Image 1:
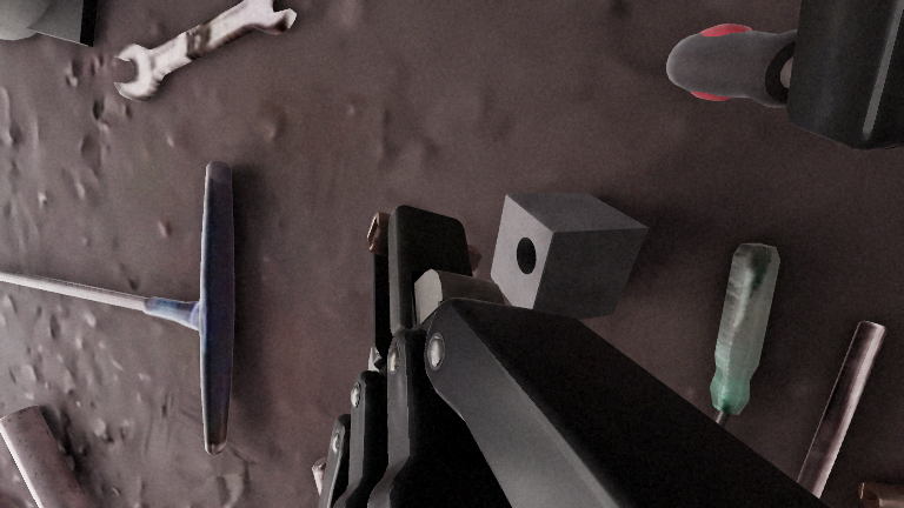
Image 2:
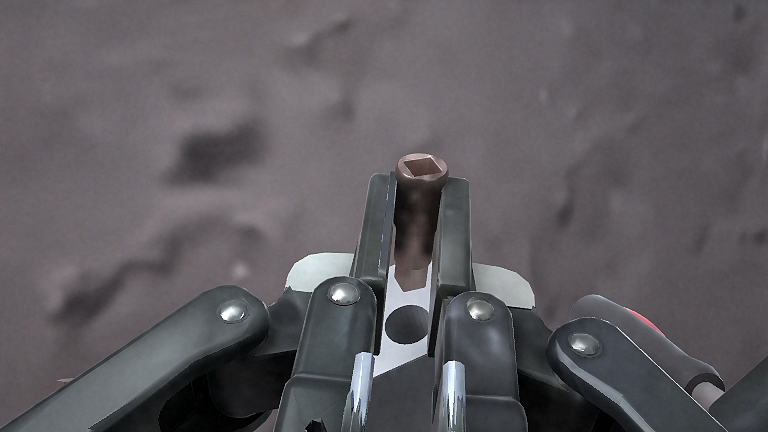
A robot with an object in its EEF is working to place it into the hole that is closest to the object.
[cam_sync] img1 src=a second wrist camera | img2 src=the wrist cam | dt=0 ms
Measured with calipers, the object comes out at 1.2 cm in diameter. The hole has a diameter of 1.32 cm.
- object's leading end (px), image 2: (409, 282)
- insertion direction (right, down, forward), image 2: [0.20, 0.69, 0.70]
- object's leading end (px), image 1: (475, 259)
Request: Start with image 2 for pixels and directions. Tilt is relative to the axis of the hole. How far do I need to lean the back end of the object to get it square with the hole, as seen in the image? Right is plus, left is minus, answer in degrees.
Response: -17°
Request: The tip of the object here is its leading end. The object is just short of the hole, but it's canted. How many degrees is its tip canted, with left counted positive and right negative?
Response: +17°
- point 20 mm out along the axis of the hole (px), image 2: (394, 278)
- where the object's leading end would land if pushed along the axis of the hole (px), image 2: (423, 332)
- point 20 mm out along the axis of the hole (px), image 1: (473, 259)
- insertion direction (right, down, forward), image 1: [0.94, -0.06, 0.34]
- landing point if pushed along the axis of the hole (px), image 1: (534, 255)
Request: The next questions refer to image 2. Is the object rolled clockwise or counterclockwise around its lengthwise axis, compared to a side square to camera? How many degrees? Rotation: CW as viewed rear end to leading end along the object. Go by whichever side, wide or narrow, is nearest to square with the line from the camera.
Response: 27° counterclockwise
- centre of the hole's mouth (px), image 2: (408, 324)
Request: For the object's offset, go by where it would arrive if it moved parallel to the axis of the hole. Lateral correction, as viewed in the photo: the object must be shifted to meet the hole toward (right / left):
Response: Left
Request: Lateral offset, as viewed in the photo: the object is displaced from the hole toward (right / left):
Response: Right
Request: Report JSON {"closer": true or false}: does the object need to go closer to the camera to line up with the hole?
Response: {"closer": false}
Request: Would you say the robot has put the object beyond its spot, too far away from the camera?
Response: No
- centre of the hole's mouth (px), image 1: (525, 255)
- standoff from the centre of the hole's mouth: 21.4 mm
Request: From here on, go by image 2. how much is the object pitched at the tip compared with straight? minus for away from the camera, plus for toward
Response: +7°
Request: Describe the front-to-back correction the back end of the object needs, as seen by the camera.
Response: Leaning toward the camera
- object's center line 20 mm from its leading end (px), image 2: (416, 217)
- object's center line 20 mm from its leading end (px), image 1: (418, 243)
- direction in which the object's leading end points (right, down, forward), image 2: [-0.06, 0.81, 0.58]
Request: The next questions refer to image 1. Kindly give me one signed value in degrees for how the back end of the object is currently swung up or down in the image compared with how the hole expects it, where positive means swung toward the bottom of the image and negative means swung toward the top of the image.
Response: -17°
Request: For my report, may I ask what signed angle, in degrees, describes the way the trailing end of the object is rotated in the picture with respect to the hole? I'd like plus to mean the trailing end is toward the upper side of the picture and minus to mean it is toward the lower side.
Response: +17°
